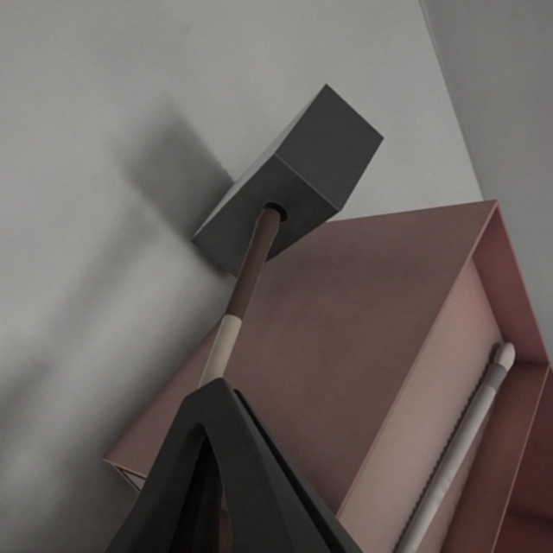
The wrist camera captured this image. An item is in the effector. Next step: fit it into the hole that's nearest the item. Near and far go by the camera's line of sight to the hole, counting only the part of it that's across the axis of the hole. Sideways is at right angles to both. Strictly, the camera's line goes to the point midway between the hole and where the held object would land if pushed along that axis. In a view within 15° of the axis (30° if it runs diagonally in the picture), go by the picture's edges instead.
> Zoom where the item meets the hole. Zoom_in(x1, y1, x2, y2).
zoom_in(180, 170, 310, 300)
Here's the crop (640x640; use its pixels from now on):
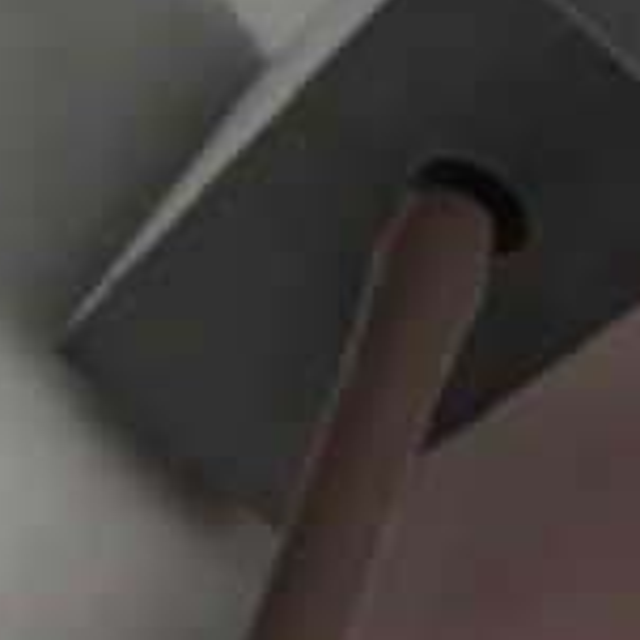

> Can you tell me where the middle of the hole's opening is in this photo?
(471, 207)

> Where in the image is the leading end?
(449, 219)

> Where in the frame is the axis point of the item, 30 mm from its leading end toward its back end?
(330, 546)

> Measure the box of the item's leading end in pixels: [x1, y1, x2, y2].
[403, 185, 495, 251]

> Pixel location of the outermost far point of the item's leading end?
(432, 244)

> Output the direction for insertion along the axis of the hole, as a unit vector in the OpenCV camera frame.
[0.45, -0.73, 0.51]

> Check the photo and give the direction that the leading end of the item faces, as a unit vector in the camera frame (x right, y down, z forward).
[0.27, -0.80, 0.53]

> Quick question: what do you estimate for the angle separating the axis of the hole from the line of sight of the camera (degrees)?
54 degrees

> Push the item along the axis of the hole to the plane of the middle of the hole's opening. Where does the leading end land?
(475, 180)

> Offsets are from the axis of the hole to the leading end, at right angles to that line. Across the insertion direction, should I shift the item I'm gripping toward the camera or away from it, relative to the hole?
I should shift it away from the camera.

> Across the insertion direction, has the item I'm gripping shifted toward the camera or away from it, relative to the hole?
It has shifted toward the camera.

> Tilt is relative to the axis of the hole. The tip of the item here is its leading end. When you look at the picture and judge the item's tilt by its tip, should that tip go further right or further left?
The tip should go further right.
